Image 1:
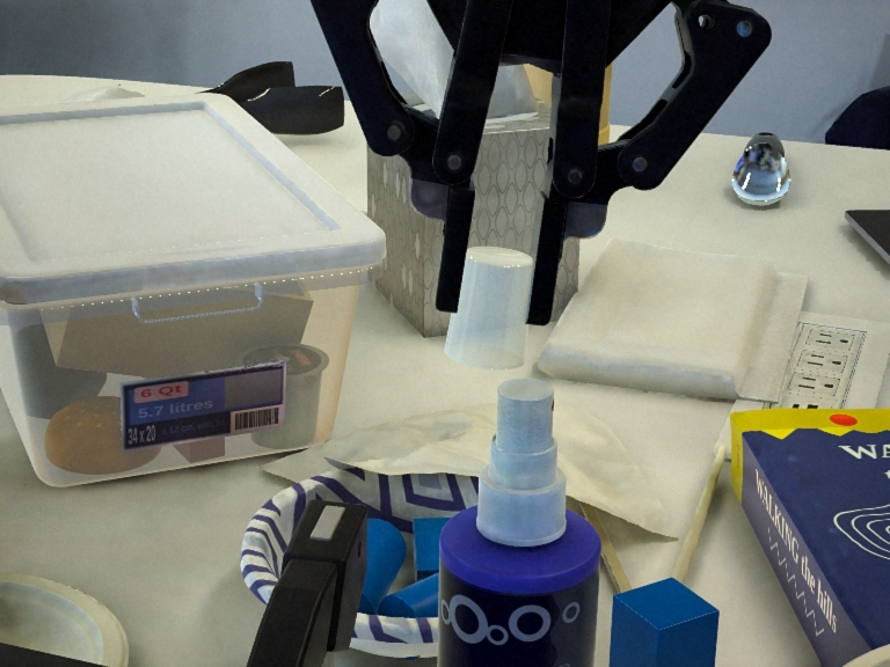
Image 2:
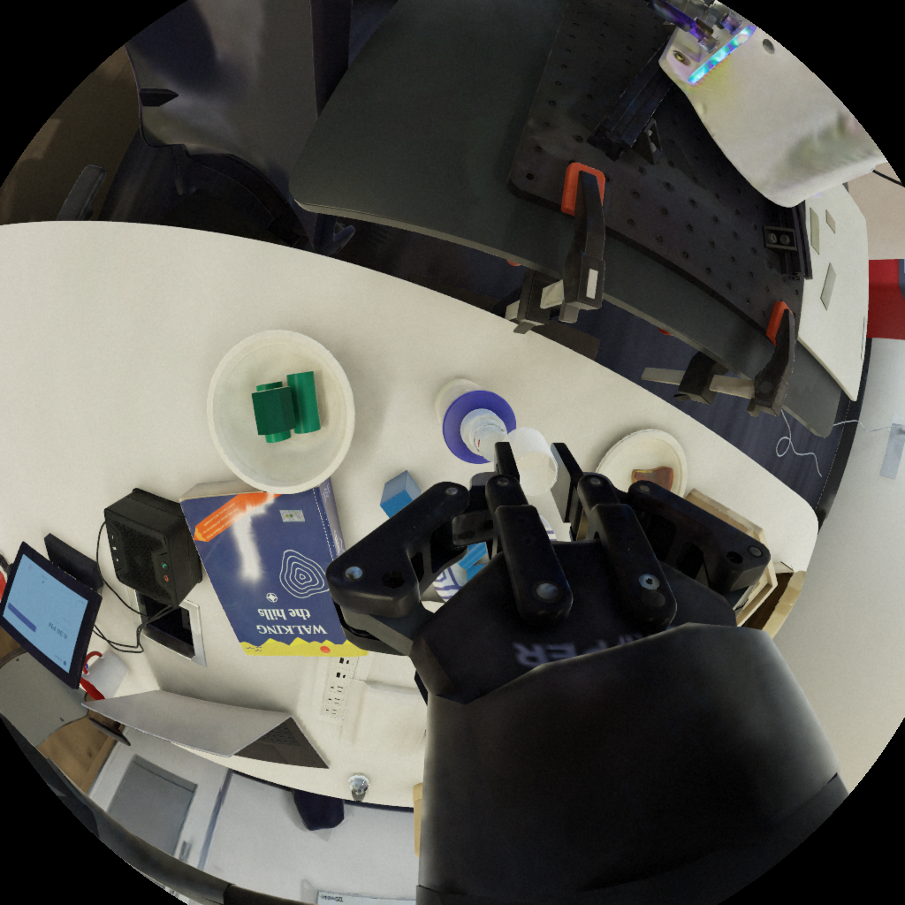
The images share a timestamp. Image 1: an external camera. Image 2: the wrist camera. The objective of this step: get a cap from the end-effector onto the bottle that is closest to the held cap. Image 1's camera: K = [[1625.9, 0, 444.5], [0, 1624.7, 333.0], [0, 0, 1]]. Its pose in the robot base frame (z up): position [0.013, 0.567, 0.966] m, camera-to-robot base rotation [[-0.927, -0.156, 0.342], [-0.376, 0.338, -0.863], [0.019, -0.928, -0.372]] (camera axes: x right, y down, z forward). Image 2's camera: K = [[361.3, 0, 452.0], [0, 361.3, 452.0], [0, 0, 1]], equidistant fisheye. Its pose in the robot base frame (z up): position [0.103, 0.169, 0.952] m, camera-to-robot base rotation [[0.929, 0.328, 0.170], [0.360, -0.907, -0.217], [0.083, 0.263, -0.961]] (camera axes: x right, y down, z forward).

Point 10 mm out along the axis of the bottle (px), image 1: [526, 357]
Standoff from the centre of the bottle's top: 11 mm
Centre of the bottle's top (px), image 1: [525, 388]
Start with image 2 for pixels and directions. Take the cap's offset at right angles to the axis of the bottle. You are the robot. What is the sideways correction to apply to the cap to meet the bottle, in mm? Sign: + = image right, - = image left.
-13 mm
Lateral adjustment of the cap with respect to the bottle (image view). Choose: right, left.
Left
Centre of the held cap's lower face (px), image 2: [523, 450]
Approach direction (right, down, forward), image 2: [-0.08, -0.26, 0.96]
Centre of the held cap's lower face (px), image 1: [484, 356]
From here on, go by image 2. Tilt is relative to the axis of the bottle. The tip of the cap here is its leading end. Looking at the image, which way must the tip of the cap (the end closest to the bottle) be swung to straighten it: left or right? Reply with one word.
left
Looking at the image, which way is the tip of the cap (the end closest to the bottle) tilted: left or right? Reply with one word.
right
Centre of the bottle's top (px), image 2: [495, 447]
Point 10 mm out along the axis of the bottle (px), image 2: [499, 451]
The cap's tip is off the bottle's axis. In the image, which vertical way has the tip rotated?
Up
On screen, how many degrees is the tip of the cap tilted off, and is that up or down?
5°, up
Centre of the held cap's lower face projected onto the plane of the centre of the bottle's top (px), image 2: [518, 445]
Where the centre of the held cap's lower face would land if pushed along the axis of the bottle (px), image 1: [483, 388]
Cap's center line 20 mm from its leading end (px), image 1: [493, 292]
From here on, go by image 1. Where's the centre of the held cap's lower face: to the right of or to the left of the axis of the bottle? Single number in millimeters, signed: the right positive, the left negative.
-13
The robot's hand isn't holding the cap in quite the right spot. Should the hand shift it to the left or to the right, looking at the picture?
It should shift it to the right.
